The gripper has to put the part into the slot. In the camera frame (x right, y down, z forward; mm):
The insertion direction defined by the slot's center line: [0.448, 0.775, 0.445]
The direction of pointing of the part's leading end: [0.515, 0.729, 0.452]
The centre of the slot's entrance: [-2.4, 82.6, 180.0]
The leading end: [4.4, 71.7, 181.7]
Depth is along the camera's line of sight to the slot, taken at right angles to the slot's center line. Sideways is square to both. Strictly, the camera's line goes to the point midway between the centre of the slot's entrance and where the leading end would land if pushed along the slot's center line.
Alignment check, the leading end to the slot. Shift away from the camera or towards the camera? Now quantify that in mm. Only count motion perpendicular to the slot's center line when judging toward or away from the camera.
towards, 0.9 mm
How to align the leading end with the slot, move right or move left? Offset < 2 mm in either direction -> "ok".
left
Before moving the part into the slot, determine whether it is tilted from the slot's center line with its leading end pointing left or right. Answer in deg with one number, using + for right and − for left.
5
